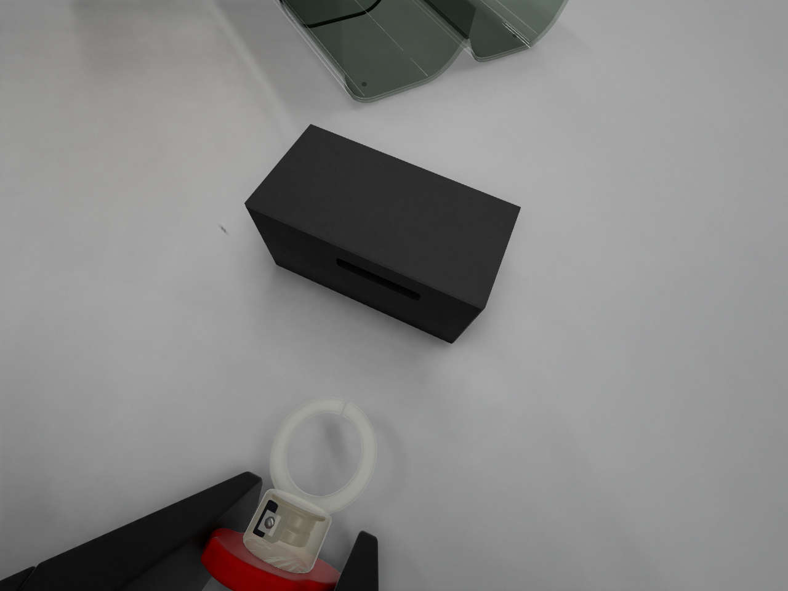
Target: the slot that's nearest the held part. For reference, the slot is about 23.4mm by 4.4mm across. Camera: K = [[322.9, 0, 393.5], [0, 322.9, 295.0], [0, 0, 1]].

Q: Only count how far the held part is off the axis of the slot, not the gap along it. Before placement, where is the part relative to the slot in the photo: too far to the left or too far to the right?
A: It's too far to the right.
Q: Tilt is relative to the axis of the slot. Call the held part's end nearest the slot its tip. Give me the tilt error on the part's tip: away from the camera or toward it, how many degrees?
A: Away from the camera, 5°
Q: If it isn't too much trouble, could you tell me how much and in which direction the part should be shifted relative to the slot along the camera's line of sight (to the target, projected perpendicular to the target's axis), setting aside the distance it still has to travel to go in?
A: 5 mm toward the camera
